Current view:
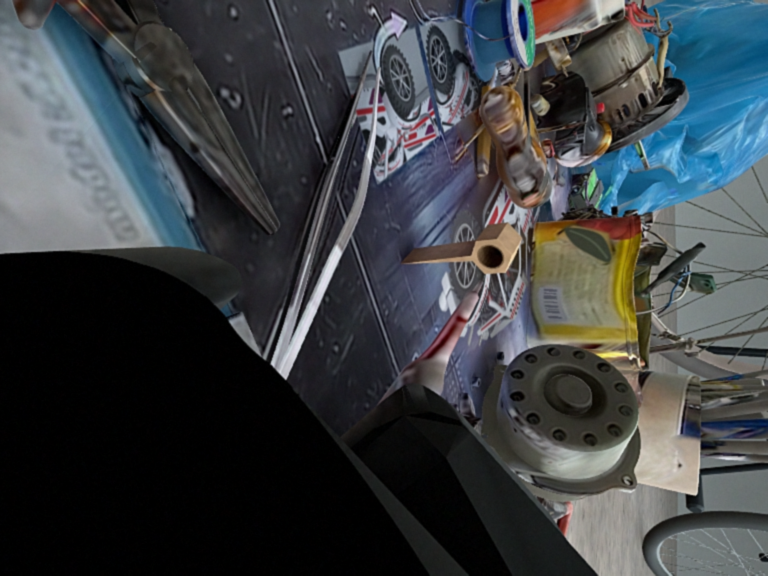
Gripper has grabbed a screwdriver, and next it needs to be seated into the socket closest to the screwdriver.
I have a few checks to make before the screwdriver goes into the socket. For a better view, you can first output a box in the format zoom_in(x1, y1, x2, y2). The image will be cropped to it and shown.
zoom_in(440, 220, 560, 340)
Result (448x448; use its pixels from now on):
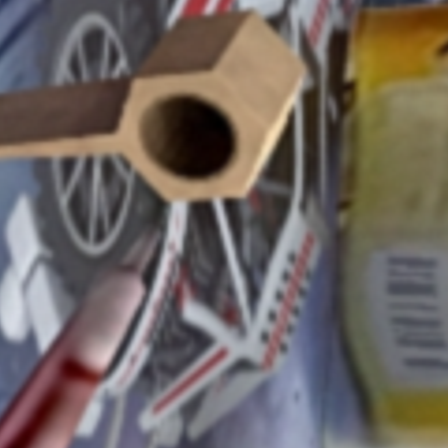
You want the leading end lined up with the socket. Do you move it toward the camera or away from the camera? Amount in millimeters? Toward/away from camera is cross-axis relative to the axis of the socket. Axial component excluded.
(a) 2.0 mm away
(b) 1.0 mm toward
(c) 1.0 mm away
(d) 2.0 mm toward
a
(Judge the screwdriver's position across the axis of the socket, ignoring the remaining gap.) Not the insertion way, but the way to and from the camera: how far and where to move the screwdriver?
2.0 mm farther from the camera
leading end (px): [154, 229]
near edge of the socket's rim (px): [210, 104]
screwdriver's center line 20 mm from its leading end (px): [92, 335]
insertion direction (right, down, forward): [0.46, -0.52, 0.72]
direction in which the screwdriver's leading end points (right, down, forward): [0.45, -0.52, 0.73]
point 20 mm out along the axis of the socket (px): [131, 227]
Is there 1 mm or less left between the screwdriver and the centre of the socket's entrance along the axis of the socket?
no
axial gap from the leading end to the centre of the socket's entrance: 20.9 mm
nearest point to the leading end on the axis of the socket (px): [128, 231]
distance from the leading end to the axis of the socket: 2.9 mm
